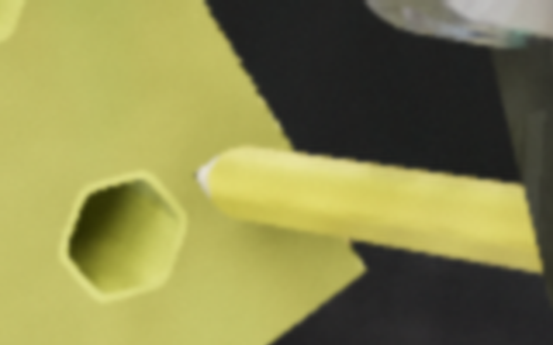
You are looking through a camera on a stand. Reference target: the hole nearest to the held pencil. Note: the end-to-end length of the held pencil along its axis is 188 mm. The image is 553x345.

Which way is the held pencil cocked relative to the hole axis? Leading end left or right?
right
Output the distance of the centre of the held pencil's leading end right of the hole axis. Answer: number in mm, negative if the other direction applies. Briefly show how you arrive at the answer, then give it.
Leading end at (196,175), hole at (123,236)
Gap along the axis ≈ 0.3 mm
Pushed straight in, it lands at (194,174)
Its miss has a component of 72.6 px right
Scale that way ≈ 9.22 px/mm
Offset = 72.6 / 9.22 = 7.9 mm
Answer: 7.9
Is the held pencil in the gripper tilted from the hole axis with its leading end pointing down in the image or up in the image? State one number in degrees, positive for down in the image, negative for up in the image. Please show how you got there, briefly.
Leading end at (196,175)
50 mm back along its center line: (388,205)
If it were straight, that would be at (406,303)
The difference has a component of 96.9 px up in the image
At about 10.37 px/mm, that's 96.9 / 10.37 = 9.3 mm
Its tail end leans asin(9.3 / 50) = 11° that way, so its leading end points down in the image
Answer: 11
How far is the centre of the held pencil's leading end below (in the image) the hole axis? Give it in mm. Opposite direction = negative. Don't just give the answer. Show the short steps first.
Leading end at (196,175), hole at (123,236)
Gap along the axis ≈ 0.3 mm
Pushed straight in, it lands at (194,174)
Its miss has a component of 53.4 px up in the image
Scale that way ≈ 9.56 px/mm
Offset = 53.4 / 9.56 = 5.6 mm
Answer: -5.6
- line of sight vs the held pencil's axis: 21°
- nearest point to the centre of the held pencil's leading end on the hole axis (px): (124,237)
